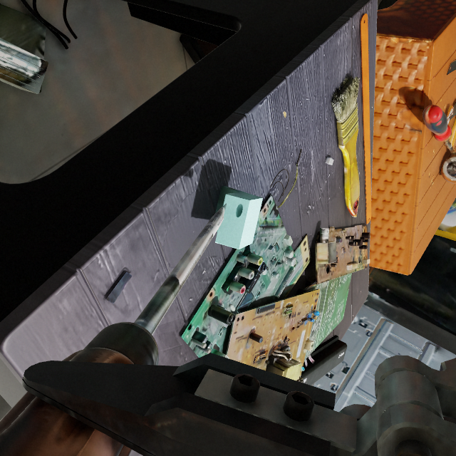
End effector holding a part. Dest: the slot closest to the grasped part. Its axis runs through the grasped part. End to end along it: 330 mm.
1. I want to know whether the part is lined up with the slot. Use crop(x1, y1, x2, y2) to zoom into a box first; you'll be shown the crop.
crop(180, 150, 280, 250)
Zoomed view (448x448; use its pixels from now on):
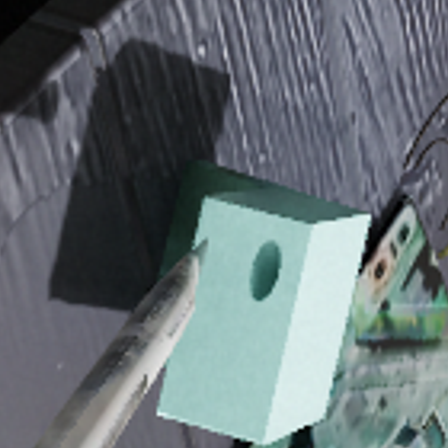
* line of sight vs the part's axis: 13°
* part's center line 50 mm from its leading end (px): (153, 329)
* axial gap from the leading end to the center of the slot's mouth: 11 mm
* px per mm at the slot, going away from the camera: 6.2
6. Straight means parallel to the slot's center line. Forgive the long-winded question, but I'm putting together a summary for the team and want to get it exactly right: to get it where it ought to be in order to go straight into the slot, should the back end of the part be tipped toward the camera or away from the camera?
Away
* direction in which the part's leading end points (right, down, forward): [0.13, -0.23, 0.97]
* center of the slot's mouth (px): (265, 271)
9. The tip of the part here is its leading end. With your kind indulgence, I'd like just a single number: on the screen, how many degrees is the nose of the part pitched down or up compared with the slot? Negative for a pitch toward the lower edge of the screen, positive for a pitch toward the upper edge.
+10°
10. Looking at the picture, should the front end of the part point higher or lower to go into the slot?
lower
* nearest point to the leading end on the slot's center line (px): (244, 275)
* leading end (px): (203, 256)
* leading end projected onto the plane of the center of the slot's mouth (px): (224, 251)
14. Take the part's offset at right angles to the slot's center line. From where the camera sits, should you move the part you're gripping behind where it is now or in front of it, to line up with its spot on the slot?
In front
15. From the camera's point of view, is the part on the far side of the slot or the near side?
The far side
